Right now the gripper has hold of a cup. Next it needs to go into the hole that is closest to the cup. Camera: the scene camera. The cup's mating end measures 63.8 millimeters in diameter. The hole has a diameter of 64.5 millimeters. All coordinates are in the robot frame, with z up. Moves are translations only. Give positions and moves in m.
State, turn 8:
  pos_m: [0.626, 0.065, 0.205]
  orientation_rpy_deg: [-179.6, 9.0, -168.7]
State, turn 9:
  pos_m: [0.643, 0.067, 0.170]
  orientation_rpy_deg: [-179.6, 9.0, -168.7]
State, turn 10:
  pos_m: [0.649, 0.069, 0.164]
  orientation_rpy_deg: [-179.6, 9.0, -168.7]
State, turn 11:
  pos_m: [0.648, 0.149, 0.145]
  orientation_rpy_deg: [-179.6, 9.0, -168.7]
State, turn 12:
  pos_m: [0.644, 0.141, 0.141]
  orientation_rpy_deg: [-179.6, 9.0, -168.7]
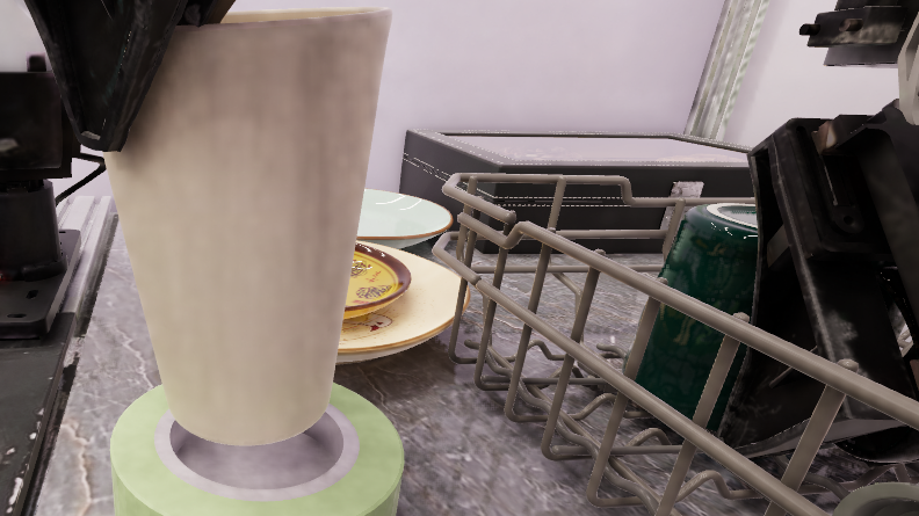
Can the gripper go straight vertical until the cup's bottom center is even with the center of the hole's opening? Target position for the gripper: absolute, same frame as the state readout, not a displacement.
[0.644, 0.141, 0.130]
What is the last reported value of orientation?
[-179.6, 9.0, -168.7]
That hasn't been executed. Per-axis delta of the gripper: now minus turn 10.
[-0.005, 0.072, -0.023]
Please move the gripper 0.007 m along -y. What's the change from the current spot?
[0.000, -0.007, 0.000]
